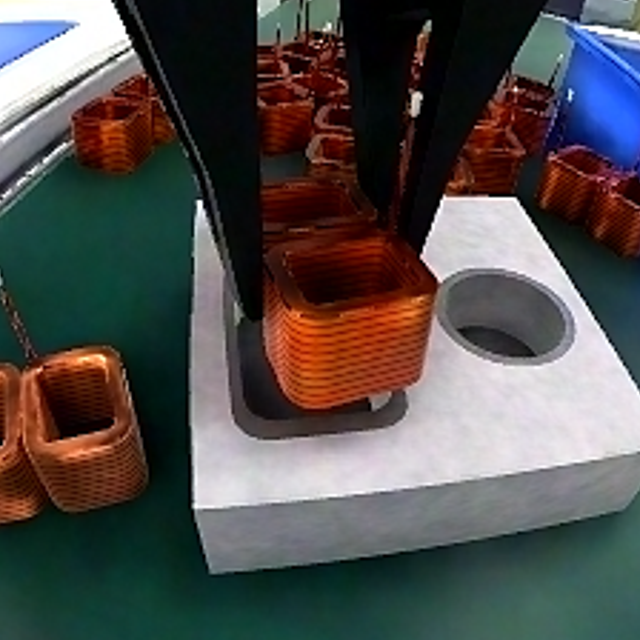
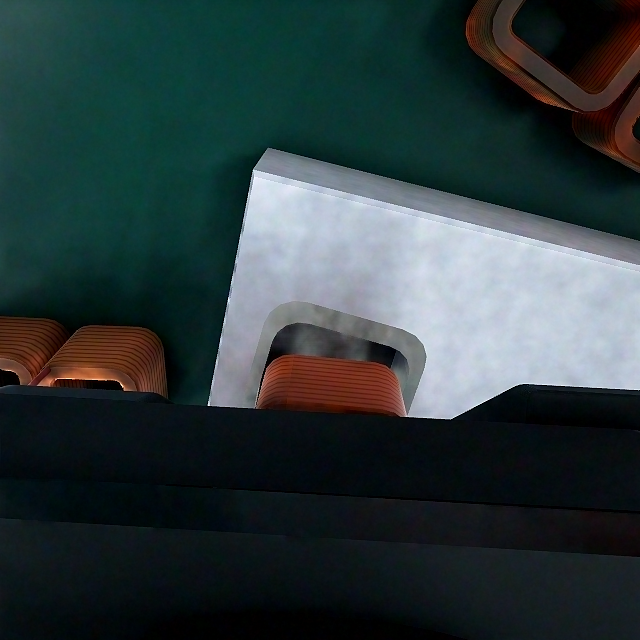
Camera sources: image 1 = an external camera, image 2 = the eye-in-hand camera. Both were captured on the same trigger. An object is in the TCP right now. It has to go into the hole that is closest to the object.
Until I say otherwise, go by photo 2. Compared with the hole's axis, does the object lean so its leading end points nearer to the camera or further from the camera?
Further
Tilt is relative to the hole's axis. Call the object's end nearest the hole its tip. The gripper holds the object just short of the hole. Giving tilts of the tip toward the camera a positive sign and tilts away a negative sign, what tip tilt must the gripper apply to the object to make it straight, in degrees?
+4°
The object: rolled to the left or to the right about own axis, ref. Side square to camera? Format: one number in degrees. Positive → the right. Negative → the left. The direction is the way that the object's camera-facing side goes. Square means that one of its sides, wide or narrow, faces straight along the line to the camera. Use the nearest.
1
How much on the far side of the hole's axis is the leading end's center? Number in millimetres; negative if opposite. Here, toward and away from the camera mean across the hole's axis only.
4.0
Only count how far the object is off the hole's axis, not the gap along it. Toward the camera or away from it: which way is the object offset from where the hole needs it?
Away
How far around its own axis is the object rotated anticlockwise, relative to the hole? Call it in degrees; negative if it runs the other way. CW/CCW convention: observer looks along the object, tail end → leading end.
11
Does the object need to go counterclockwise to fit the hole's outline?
No
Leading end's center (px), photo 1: [320, 318]
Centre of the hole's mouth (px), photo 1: [304, 323]
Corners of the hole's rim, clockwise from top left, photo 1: [232, 255], [352, 251], [397, 410], [242, 422]
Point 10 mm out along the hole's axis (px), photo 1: [306, 290]
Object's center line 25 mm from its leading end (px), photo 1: [324, 220]
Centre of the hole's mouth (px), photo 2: [317, 435]
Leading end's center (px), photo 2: [325, 461]
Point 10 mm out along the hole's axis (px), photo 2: [315, 462]
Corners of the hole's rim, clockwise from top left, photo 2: [274, 316], [417, 349], [353, 535], [230, 510]
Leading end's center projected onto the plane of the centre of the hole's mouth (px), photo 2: [326, 449]
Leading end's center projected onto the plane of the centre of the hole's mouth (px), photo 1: [319, 333]
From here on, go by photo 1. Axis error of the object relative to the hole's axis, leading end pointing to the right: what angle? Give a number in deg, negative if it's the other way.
1
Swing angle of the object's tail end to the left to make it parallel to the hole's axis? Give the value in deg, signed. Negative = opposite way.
-1
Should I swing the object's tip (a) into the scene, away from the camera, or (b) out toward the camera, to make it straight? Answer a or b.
a
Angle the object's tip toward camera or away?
away
